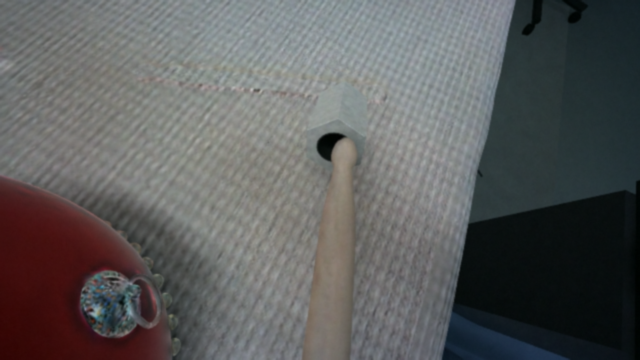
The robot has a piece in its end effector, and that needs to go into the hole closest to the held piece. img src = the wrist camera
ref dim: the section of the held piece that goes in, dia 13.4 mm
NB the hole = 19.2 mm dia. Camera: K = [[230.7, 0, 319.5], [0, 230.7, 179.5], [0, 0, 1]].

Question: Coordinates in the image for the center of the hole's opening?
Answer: (334, 148)
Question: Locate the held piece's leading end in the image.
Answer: (346, 140)
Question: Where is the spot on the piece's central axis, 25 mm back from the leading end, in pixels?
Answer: (342, 178)
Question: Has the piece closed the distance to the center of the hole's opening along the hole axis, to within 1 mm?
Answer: yes
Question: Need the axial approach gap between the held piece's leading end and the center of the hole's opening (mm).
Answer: 0.5
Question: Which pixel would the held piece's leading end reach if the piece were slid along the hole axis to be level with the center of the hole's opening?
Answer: (346, 139)
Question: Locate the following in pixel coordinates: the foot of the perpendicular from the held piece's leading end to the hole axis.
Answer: (334, 148)
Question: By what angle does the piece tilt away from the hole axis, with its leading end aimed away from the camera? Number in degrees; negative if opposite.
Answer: -14
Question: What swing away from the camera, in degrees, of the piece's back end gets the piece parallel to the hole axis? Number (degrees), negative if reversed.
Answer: -14
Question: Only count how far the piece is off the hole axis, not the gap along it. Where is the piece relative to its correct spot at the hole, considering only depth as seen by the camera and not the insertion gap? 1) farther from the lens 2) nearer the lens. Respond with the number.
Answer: 2
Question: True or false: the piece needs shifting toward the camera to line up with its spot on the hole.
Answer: False
